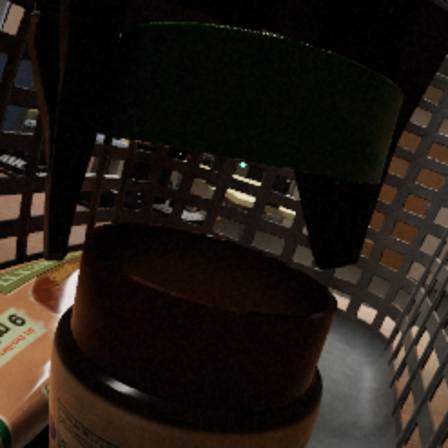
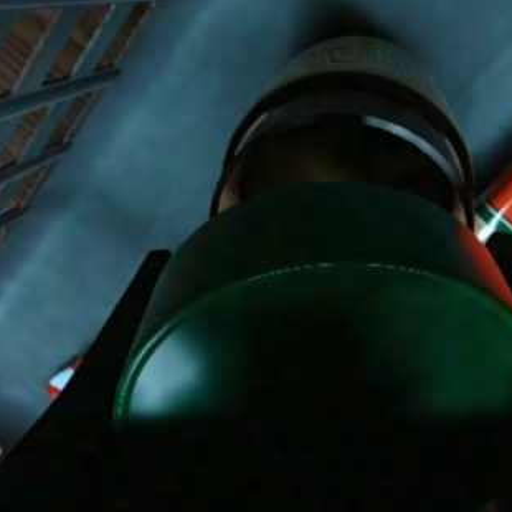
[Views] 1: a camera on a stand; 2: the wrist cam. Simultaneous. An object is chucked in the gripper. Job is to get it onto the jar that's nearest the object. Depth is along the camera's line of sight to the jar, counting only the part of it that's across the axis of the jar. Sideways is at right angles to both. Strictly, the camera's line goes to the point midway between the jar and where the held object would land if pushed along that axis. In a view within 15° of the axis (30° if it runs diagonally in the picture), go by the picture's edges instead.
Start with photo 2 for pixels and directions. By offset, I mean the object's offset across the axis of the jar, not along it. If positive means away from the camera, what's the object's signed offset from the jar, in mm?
+6 mm
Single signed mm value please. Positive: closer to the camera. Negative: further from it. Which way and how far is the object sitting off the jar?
-6
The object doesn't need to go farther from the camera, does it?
No, it doesn't.
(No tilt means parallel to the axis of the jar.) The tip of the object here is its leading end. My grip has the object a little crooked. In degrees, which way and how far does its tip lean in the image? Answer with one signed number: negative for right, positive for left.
8°
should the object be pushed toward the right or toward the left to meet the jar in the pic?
toward the left
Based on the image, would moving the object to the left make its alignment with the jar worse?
No
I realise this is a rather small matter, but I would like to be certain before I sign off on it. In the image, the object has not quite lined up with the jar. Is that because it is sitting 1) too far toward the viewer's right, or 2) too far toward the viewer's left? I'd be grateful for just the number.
1
